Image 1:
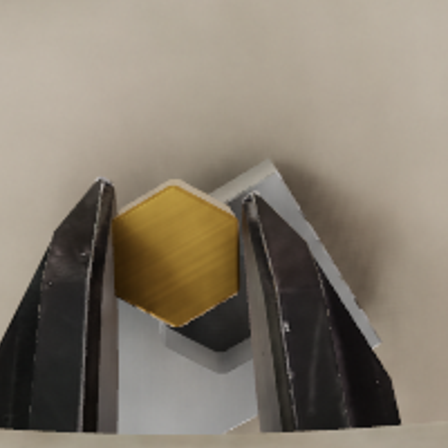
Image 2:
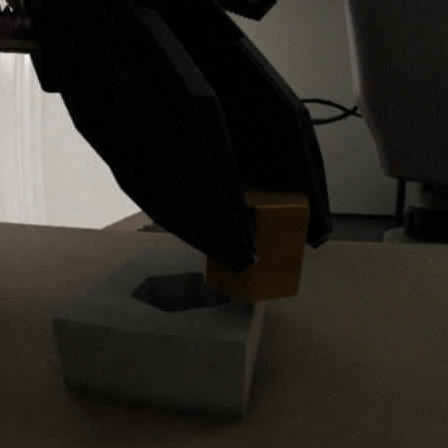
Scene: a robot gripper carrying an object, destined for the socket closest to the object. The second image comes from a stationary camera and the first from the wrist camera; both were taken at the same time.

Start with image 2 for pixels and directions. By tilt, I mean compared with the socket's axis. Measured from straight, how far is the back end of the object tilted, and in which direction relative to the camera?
4.4°, toward the camera

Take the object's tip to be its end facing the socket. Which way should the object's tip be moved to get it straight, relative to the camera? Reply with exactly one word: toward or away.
toward

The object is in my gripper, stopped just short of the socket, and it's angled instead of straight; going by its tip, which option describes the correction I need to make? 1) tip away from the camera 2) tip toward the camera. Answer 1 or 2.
2

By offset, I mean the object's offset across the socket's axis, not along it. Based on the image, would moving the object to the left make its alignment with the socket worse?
No

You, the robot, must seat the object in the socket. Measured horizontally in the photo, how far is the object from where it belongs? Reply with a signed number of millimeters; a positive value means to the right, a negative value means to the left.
+16 mm

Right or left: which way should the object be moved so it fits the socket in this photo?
left

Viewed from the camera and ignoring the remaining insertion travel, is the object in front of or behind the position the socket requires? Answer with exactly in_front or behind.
in_front

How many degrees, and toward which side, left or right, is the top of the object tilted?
3.8 degrees, right
